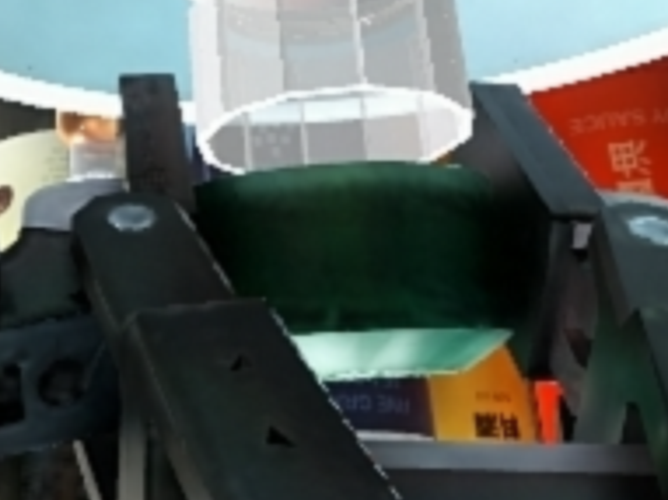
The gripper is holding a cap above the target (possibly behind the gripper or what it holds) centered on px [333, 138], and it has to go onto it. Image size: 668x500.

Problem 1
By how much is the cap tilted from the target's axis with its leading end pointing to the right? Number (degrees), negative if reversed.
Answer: 0
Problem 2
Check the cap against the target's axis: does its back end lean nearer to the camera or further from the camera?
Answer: Further
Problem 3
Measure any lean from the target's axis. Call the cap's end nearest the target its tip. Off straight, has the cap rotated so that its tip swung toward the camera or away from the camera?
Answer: Toward the camera
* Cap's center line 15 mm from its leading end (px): (336, 310)
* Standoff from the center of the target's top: 5.9 mm
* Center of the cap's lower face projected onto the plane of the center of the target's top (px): (318, 145)
